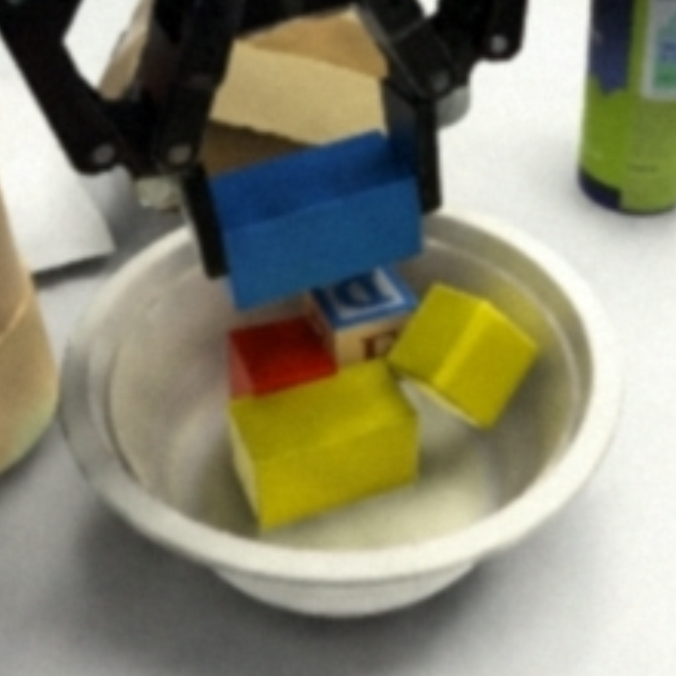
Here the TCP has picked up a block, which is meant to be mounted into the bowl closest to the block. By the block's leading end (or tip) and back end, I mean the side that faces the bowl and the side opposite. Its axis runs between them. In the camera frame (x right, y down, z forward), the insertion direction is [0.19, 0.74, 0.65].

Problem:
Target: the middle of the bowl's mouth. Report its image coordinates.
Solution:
[339, 344]
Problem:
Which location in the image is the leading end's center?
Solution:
[315, 256]
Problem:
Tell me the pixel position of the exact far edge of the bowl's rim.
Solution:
[329, 202]
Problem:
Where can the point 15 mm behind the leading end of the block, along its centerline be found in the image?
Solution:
[310, 216]
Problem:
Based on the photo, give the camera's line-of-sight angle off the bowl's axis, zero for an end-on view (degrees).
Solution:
49
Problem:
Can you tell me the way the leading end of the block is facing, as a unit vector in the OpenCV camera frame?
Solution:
[0.23, 0.70, 0.68]
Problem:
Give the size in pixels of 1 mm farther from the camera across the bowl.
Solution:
2.4
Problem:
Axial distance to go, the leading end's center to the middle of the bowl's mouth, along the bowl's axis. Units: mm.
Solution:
3 mm
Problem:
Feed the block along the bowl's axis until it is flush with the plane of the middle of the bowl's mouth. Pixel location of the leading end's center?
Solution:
[315, 264]
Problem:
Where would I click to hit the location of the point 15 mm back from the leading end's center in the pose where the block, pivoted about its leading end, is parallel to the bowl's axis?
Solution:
[312, 214]
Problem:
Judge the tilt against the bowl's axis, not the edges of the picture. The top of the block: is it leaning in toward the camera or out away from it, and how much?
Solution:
In toward the camera, 3 degrees
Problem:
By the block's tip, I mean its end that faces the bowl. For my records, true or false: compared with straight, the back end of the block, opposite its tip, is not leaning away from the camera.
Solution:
True
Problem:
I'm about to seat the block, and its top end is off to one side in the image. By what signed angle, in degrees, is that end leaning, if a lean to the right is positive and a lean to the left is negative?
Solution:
-2°
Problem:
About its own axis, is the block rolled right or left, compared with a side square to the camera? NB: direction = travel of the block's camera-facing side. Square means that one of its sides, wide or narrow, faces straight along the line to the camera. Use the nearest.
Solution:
right
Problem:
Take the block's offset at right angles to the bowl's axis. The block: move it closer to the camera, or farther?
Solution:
Closer
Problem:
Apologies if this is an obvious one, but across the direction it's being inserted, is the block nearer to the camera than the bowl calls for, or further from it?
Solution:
further
